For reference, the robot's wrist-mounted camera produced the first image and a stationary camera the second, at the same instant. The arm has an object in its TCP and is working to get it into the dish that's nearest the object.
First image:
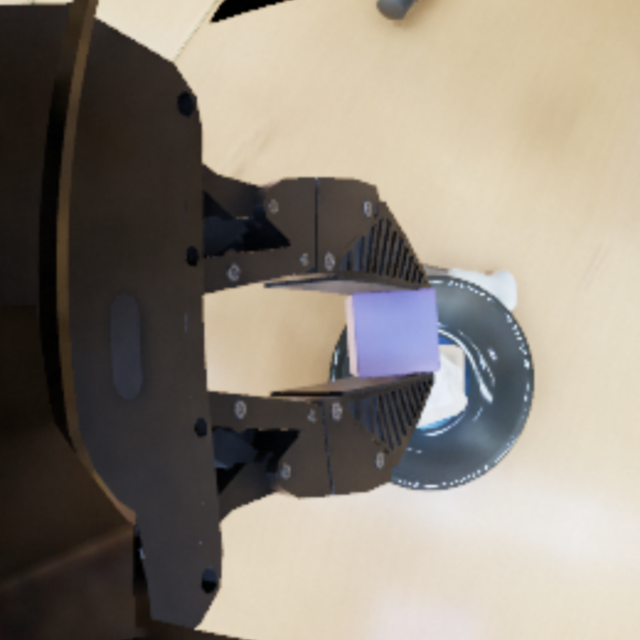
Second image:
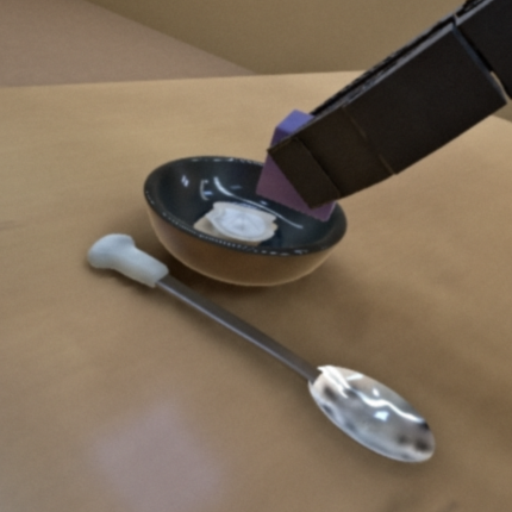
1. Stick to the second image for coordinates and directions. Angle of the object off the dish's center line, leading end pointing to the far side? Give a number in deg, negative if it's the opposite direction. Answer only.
+1

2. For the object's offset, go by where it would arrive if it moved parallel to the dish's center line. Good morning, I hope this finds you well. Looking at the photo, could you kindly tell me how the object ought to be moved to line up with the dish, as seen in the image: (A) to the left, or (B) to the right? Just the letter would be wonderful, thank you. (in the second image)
A

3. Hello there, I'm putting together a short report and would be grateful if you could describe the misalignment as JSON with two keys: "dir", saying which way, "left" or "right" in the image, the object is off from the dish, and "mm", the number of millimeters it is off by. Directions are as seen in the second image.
{"dir": "right", "mm": 21.7}

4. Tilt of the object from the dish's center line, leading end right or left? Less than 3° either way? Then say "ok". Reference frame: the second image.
left

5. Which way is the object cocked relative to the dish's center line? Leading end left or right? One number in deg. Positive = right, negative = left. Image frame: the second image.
-4

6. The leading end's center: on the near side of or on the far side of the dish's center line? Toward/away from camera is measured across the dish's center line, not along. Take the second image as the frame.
near side

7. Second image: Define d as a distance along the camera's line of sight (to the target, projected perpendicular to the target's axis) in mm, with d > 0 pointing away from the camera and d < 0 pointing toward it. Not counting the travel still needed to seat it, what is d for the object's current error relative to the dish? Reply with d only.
-28.4

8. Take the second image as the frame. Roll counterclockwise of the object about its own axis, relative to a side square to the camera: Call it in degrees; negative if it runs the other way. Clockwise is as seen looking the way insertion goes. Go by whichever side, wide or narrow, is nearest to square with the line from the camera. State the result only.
-6
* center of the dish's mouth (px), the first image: (438, 385)
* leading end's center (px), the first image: (384, 333)
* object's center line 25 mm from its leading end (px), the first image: (395, 332)
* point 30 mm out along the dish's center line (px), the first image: (462, 390)
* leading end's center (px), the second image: (298, 194)
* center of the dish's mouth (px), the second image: (246, 196)
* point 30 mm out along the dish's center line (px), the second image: (259, 137)
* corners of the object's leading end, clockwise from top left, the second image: (274, 169), (339, 194), (326, 223), (254, 193)
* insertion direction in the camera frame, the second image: [-0.18, 0.92, 0.36]
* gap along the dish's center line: 20.1 mm
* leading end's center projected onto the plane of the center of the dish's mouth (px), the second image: (287, 237)
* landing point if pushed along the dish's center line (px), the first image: (374, 334)
